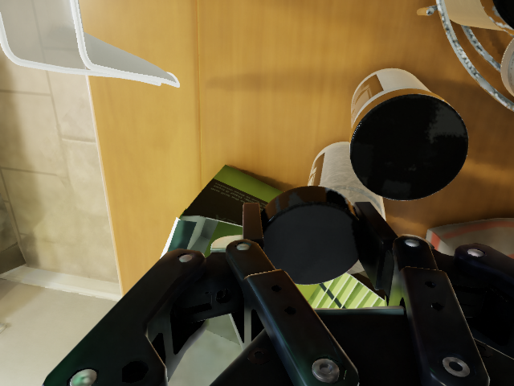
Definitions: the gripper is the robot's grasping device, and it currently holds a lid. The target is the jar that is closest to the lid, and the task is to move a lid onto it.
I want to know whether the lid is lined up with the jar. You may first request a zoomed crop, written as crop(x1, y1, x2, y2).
crop(180, 70, 410, 300)
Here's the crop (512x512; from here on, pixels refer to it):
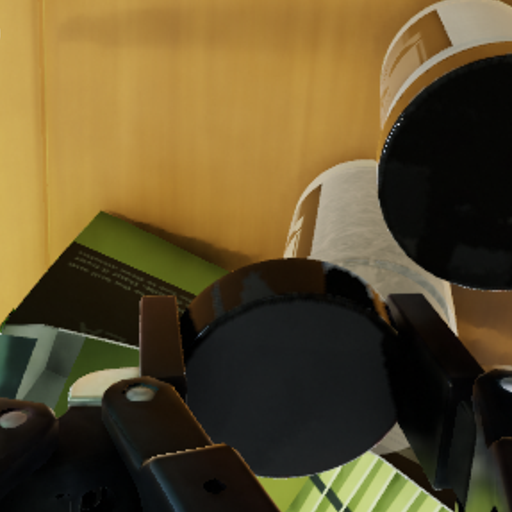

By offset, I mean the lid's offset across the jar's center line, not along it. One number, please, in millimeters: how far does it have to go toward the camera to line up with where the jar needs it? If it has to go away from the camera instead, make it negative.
-9.7 mm

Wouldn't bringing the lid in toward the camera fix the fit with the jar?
No

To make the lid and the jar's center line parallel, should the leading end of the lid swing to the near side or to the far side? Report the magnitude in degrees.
far side, 7°

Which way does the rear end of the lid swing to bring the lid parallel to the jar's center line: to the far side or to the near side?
near side

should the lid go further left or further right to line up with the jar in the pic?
further right

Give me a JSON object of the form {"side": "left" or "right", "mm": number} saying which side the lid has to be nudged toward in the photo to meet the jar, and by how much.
{"side": "right", "mm": 15.9}

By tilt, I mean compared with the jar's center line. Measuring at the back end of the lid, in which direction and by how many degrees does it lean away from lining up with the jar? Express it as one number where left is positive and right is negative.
-13°

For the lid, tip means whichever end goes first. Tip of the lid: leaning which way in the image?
Left

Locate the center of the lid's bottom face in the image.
[283, 353]

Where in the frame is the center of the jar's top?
[360, 344]

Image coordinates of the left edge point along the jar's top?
[268, 334]

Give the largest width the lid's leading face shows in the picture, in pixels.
227 px

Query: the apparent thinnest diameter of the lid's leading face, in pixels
177 px

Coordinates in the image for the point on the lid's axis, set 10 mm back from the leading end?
[289, 386]

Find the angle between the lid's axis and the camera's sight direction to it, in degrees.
39°

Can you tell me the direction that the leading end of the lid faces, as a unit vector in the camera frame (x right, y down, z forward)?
[-0.02, -0.54, 0.84]

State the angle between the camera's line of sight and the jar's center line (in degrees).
30°

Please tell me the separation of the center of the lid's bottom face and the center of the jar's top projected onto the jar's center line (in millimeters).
24.0 mm

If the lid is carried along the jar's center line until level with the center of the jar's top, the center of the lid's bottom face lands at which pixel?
[293, 299]

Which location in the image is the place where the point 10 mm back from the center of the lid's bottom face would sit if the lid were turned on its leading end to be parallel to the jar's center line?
[278, 380]

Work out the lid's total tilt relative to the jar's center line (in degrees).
15°
